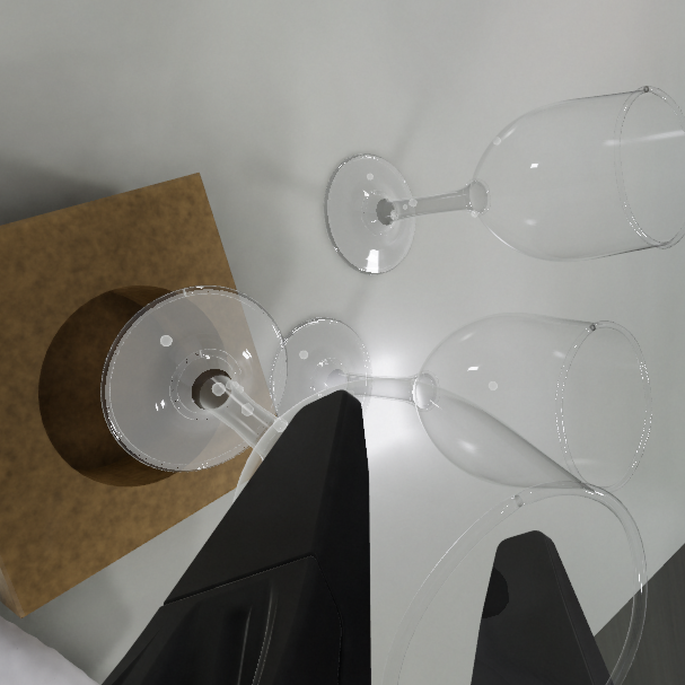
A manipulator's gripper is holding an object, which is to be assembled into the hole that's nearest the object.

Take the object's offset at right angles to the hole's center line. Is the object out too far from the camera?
Yes
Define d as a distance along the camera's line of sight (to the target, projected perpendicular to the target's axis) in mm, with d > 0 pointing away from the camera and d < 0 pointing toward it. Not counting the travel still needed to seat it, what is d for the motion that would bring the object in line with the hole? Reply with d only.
-13
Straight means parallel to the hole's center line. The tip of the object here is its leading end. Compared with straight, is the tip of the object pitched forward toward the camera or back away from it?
The tip is pitched back away from the camera.
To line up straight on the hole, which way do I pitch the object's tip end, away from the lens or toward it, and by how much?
Toward the lens, 7°
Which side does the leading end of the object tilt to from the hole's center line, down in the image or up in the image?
up
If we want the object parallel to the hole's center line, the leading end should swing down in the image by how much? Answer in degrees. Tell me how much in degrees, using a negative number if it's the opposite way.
15
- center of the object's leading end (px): (198, 378)
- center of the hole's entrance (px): (142, 384)
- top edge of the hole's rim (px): (157, 286)
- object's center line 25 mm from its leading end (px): (230, 405)
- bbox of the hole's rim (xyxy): [38, 285, 229, 486]
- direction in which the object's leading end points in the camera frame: [-0.54, -0.18, 0.82]
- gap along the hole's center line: 8 mm
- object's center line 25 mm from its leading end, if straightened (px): (245, 382)
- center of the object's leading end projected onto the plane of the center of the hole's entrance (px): (185, 377)
